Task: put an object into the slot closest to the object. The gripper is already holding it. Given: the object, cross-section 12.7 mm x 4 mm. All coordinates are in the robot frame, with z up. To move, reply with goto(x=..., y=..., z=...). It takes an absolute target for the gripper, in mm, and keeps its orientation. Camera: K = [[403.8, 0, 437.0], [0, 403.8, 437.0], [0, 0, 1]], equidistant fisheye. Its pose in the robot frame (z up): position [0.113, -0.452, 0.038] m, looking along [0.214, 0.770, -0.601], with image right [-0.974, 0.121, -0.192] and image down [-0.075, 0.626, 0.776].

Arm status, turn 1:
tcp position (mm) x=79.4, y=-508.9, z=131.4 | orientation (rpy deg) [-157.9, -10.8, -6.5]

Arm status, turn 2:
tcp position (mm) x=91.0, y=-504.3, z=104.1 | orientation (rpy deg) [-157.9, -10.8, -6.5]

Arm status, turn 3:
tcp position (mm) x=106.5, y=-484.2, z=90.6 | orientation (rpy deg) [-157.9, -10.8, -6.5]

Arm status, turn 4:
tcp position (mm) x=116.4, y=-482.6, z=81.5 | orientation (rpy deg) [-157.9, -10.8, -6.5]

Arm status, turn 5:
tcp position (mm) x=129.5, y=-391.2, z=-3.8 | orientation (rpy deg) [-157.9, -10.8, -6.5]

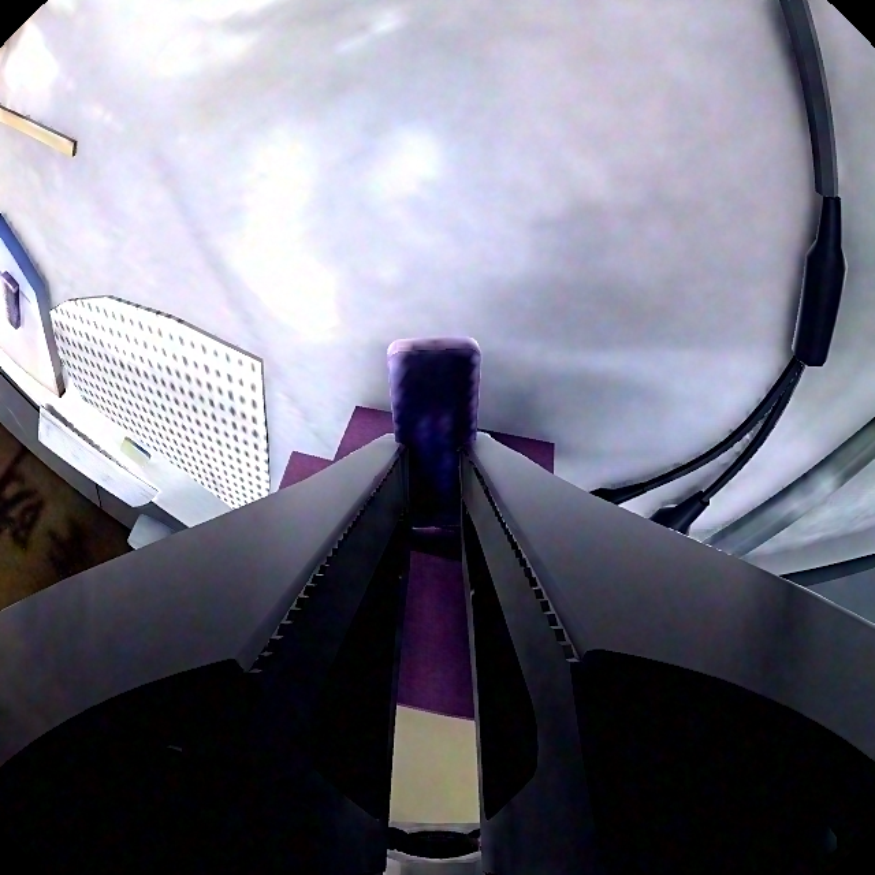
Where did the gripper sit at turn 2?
x=91.0, y=-504.3, z=104.1
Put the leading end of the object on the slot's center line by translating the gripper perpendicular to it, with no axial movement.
goto(x=128.9, y=-390.3, z=-0.3)
